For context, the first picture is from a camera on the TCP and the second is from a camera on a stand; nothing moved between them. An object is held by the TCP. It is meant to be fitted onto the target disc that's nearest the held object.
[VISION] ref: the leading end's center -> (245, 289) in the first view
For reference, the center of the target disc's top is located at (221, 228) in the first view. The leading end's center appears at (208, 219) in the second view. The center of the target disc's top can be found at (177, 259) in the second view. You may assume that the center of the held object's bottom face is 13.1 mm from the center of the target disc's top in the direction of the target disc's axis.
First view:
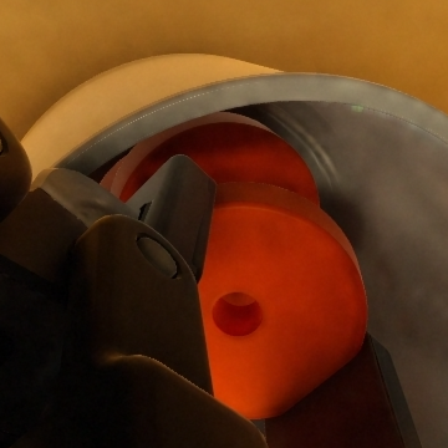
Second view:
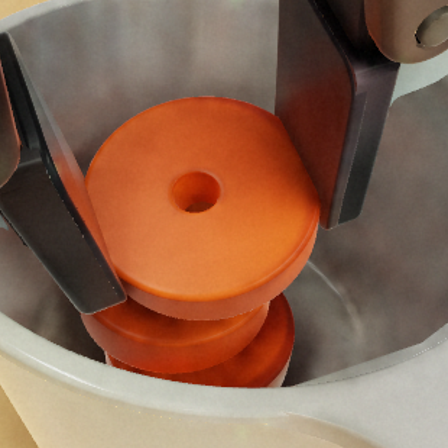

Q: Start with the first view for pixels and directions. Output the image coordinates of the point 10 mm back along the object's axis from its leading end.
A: (244, 319)
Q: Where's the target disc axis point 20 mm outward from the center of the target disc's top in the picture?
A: (256, 275)
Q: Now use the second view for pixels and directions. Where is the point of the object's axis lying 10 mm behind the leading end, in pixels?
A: (203, 188)
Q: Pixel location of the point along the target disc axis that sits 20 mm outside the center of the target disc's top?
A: (177, 178)
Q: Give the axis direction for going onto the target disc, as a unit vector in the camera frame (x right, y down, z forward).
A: [-0.16, 0.65, 0.74]
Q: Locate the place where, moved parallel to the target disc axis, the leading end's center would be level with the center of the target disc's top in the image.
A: (205, 268)
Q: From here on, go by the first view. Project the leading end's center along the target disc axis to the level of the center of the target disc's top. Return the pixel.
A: (224, 257)
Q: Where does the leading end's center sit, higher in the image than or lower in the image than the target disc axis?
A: Lower
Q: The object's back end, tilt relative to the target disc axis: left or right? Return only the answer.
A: Left
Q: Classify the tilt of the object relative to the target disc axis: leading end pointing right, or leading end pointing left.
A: Right
